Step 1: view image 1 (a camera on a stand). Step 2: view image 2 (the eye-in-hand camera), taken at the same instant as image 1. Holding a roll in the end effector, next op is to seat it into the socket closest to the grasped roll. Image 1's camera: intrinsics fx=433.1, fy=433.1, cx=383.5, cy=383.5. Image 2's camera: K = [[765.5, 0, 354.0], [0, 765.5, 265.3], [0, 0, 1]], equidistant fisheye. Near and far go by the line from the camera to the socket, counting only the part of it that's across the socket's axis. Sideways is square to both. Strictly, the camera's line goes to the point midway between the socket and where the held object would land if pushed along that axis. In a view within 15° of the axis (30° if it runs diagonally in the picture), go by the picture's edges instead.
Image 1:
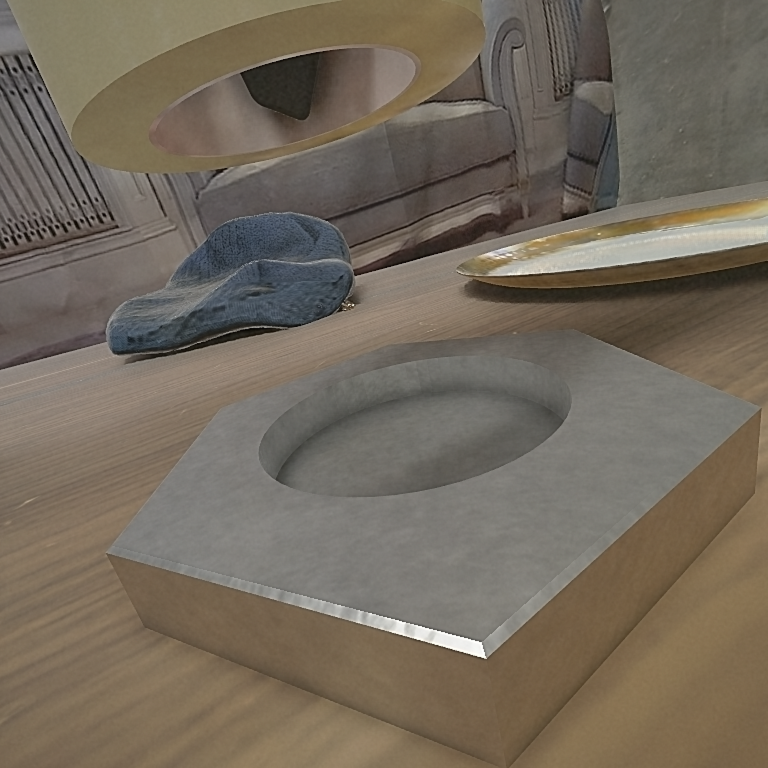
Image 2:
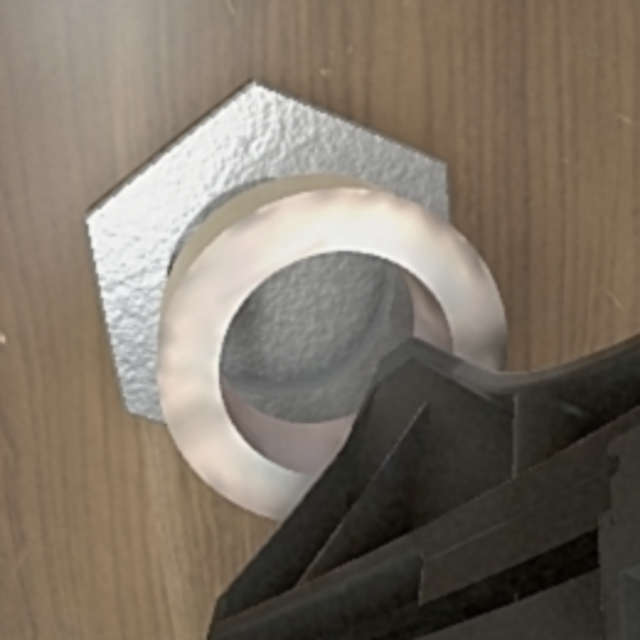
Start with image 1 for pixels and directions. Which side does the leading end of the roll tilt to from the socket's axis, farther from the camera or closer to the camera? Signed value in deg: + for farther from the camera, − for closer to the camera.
0
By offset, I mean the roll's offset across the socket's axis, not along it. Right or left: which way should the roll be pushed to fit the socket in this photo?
It should be pushed to the right.
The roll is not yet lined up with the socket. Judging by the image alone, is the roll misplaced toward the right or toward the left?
Toward the left
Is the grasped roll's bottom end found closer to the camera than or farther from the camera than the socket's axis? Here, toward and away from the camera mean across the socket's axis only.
closer
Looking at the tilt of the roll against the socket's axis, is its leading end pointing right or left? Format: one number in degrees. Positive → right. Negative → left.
3
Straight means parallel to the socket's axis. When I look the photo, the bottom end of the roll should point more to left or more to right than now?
left
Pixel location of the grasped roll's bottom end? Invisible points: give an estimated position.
(289, 112)
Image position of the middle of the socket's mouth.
(408, 406)
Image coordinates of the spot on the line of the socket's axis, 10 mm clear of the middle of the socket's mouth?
(399, 366)
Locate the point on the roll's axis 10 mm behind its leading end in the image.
(270, 47)
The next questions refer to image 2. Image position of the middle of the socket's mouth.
(281, 291)
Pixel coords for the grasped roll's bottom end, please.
(315, 329)
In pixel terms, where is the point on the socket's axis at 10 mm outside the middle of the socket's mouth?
(286, 301)
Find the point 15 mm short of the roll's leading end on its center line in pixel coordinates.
(328, 350)
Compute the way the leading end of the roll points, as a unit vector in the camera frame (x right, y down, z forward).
[-0.22, -0.22, 0.95]
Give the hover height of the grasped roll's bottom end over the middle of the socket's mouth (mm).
62.2
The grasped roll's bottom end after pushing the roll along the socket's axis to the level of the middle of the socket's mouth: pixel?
(282, 256)
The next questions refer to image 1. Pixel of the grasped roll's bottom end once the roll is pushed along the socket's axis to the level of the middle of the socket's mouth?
(367, 422)
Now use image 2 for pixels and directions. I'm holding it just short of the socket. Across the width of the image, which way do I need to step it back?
To the left.
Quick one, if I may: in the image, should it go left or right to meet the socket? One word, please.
left
